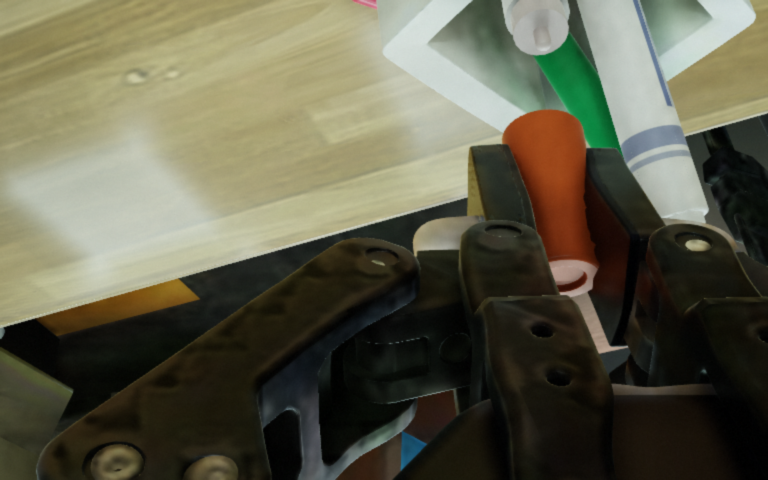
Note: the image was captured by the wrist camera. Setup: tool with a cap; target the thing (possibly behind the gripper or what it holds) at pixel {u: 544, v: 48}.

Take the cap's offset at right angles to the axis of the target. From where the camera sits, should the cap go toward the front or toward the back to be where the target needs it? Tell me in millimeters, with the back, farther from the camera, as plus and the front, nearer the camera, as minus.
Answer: +2.6 mm
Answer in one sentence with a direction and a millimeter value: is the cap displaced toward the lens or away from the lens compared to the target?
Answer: It is displaced 2.6 mm toward the lens.
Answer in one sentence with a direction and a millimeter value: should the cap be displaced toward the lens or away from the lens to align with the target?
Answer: It should be displaced 2.6 mm away from the lens.
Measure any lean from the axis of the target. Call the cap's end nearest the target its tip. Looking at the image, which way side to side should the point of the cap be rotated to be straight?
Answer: Left
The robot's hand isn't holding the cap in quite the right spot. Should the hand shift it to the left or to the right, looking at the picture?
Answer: It should shift it to the right.
